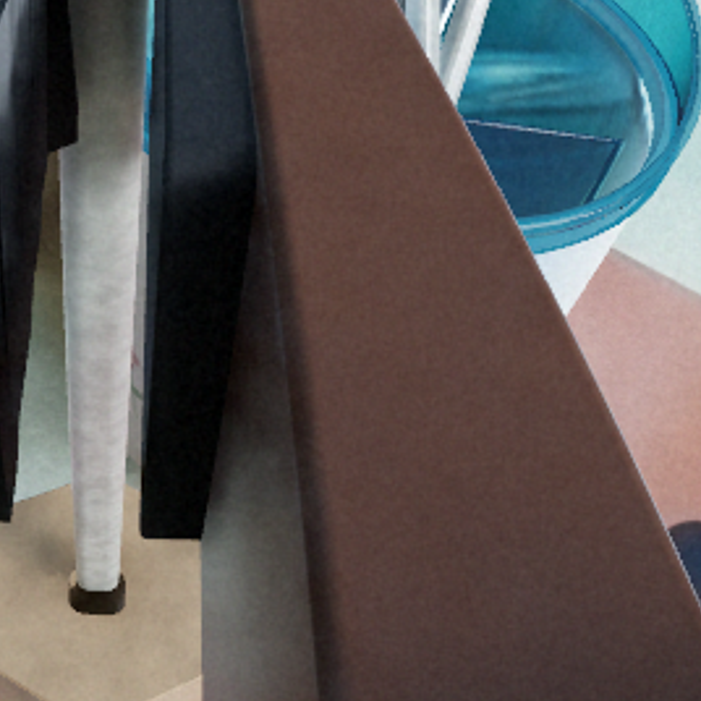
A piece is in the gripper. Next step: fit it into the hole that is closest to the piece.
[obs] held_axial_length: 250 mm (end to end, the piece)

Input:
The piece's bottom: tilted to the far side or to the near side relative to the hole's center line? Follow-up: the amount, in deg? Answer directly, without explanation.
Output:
Far side, 7°
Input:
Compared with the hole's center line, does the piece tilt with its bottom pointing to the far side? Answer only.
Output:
Yes
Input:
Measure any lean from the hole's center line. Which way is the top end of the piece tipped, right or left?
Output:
It's tipped left.
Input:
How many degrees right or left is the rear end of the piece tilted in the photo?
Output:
4° left.
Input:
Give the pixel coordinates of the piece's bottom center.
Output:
[97, 573]
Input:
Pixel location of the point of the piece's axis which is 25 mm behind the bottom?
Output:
[98, 518]
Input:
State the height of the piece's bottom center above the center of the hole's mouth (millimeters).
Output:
6 mm
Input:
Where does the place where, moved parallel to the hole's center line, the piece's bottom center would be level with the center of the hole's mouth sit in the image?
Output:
[95, 586]
